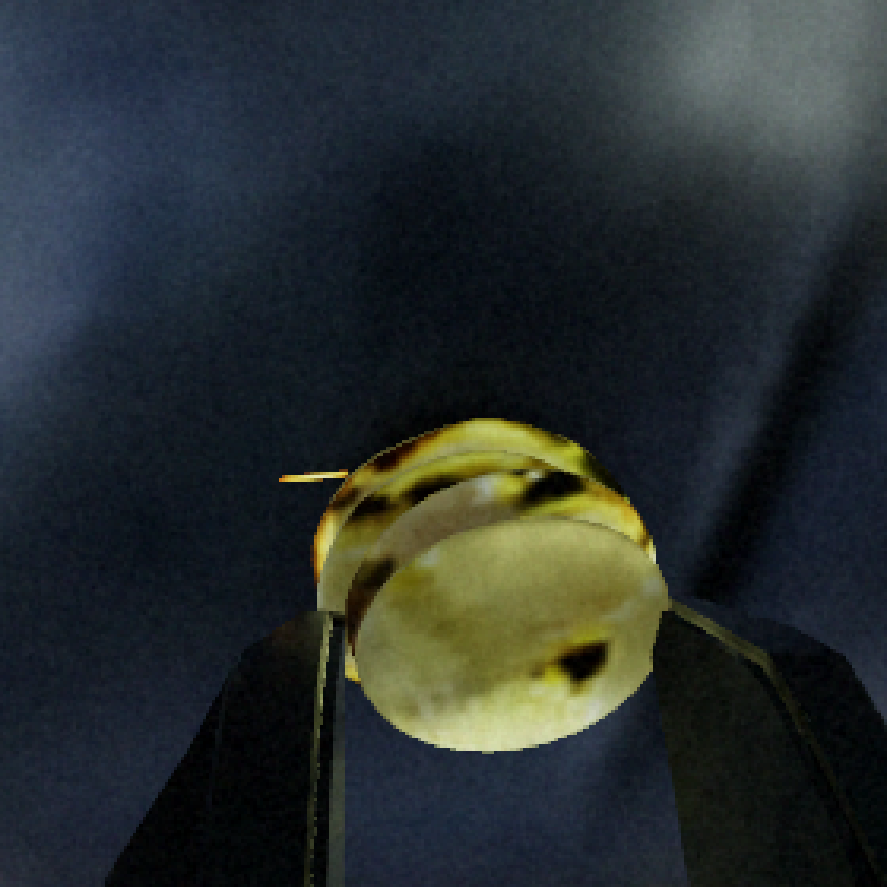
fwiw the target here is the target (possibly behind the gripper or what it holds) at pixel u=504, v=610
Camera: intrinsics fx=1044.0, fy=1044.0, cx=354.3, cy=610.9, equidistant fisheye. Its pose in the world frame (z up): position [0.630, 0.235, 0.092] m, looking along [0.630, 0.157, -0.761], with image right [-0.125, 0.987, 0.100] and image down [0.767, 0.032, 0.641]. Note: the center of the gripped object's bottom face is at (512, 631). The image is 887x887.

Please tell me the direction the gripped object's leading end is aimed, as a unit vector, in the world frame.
[-0.07, -0.01, -1.00]
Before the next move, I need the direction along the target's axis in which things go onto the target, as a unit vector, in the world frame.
[0.00, 0.00, -1.00]
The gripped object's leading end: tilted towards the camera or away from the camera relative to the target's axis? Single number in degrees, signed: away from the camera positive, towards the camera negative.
-3.9
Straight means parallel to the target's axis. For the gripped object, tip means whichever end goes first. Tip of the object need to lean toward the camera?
No
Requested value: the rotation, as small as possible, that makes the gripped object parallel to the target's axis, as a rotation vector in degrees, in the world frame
[0, -4, 0]
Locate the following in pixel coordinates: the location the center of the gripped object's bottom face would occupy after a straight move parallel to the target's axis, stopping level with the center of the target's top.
(506, 613)
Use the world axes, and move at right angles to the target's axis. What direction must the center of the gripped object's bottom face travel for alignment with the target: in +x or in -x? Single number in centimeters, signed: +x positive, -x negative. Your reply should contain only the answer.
0.0
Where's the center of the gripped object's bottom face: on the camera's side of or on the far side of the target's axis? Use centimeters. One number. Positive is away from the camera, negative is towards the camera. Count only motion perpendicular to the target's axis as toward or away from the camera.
0.0
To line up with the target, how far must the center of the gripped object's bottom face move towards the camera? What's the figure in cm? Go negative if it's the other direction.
0.0
